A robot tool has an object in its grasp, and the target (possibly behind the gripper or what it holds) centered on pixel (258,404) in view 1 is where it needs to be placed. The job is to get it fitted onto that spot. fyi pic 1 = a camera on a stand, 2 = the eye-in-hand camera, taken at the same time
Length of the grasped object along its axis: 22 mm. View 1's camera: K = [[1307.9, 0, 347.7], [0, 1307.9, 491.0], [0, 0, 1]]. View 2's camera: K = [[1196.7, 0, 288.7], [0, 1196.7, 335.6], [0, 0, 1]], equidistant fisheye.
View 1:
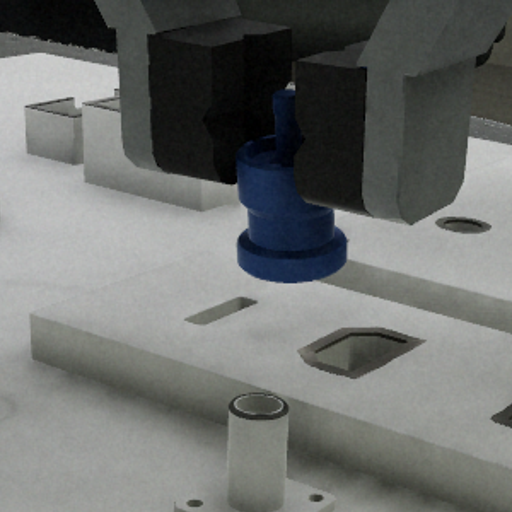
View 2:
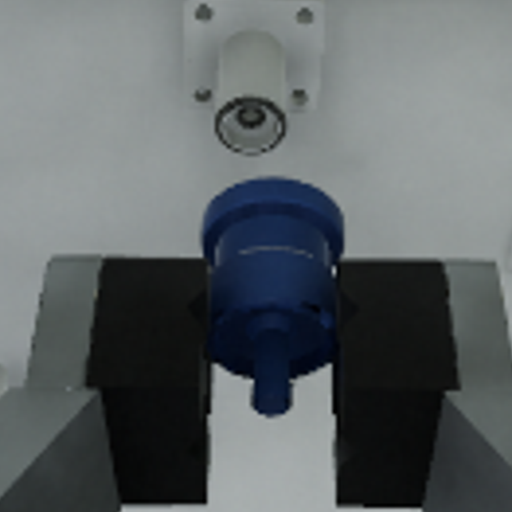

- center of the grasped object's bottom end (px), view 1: [292, 261]
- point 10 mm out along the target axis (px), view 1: [261, 336]
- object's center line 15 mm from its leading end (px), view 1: [289, 150]
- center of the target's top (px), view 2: [250, 128]
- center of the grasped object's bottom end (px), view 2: [272, 223]
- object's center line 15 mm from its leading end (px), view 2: [272, 343]
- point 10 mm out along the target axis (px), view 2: [249, 182]
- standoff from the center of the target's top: 20 mm
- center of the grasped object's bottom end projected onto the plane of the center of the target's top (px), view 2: [272, 107]
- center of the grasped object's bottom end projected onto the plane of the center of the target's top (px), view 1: [286, 402]
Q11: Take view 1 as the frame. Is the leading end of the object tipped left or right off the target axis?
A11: right
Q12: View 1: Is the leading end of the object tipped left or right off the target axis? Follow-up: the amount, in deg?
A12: 4 degrees right
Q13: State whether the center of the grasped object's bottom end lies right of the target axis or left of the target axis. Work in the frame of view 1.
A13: right
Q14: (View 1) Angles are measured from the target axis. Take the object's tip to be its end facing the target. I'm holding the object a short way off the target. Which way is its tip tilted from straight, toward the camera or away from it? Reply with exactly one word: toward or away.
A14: away
